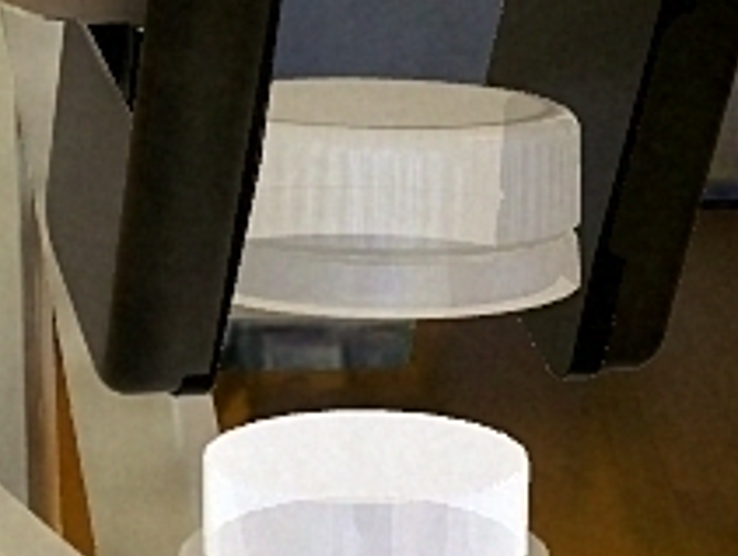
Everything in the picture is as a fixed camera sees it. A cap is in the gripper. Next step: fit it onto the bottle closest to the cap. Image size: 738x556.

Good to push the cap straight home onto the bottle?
Yes. It's lined up and straight, so guide it straight on.
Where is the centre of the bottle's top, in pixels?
[365, 452]
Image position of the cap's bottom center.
[370, 273]
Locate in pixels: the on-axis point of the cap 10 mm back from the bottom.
[374, 123]
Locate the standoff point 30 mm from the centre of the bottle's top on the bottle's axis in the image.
[369, 7]
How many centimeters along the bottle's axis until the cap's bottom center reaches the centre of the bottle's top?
1.24 cm
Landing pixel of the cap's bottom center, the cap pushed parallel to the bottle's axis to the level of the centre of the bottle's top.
[368, 453]
